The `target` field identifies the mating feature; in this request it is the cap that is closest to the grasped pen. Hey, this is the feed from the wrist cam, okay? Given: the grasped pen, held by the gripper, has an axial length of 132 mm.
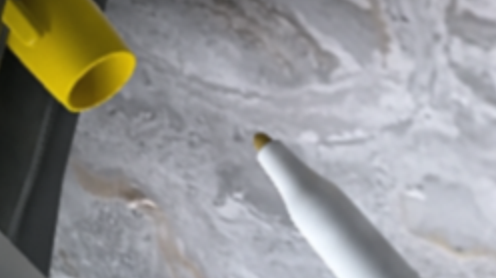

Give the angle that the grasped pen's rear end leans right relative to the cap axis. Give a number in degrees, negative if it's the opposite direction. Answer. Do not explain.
-1

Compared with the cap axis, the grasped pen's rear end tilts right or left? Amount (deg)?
Left, 1°

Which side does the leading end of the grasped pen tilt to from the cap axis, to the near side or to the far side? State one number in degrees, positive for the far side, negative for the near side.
+1

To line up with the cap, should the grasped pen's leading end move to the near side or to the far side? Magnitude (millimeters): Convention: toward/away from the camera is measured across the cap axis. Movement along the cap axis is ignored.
Near side, 15 mm

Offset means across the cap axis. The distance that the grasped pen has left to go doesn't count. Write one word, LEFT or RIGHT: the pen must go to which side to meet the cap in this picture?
LEFT

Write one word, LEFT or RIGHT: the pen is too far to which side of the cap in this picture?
RIGHT
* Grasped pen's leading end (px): (255, 134)
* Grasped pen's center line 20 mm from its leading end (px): (347, 241)
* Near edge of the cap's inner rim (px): (89, 69)
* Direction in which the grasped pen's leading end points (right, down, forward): [-0.65, -0.74, 0.17]
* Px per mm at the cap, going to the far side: 3.5
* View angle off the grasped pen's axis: 69°
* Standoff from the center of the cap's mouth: 13 mm
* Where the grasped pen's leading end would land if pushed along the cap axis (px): (196, 67)
